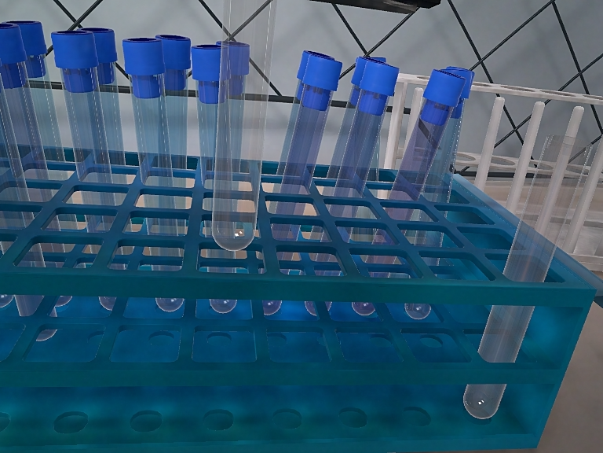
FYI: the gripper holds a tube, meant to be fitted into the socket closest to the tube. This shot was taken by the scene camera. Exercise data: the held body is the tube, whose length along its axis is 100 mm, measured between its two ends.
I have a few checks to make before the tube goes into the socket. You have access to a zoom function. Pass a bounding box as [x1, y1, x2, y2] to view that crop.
[140, 80, 380, 320]
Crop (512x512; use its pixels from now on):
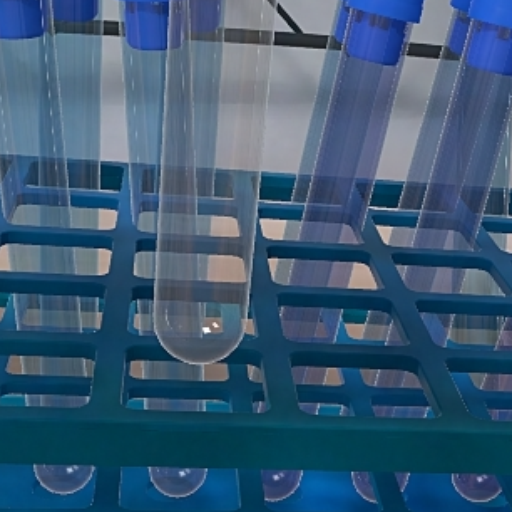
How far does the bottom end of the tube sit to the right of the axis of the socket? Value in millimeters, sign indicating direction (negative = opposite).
0.1
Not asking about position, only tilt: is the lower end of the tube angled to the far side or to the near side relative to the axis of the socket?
Far side
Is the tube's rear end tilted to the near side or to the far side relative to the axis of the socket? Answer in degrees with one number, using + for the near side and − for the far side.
3
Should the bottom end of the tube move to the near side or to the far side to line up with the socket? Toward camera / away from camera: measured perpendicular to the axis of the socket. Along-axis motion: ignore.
Far side
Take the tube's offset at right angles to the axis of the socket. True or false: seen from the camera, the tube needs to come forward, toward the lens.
False
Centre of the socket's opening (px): (195, 377)
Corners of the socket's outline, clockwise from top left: (126, 344), (261, 350), (271, 412), (119, 408)
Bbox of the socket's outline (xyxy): [119, 344, 271, 412]
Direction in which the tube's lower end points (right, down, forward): [-0.12, 0.89, 0.44]
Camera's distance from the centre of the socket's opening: 14.6 cm
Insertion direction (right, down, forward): [-0.11, 0.92, 0.39]
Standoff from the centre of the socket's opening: 4.1 mm
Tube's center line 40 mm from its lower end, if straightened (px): (216, 43)
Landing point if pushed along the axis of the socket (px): (195, 387)
